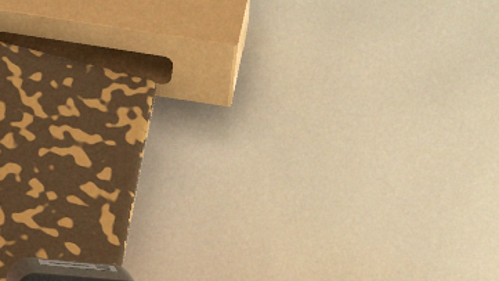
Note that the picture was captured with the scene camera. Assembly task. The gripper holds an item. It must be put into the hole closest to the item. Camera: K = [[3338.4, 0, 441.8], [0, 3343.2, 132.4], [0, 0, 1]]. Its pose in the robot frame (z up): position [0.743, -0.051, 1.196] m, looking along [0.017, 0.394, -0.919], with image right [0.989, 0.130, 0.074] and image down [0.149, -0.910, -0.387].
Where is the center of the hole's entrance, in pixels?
(68,55)
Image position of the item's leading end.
(57,61)
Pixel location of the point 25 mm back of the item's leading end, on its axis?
(44,114)
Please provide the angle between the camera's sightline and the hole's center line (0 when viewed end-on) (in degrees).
40 degrees
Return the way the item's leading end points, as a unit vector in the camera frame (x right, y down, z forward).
[0.12, -0.81, 0.57]
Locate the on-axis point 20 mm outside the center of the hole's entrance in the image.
(59,88)
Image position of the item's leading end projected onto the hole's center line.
(66,63)
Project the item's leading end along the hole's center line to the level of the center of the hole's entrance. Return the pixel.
(59,53)
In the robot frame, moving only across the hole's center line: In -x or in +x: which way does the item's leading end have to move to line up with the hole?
+x
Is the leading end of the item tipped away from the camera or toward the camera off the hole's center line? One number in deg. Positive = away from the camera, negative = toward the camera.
-15
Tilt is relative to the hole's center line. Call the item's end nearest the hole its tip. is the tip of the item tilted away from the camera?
no
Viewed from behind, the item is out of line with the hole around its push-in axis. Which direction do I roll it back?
Counterclockwise
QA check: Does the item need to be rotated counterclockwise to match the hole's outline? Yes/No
Yes
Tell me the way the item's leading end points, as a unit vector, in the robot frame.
[0.00, 0.98, -0.21]
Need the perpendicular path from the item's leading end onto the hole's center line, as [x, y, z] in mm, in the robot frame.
[3.7, -0.2, -0.5]
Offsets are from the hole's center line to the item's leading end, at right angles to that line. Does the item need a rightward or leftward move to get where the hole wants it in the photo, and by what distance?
Rightward, 3.8 mm
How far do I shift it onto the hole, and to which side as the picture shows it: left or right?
3.8 mm to the right
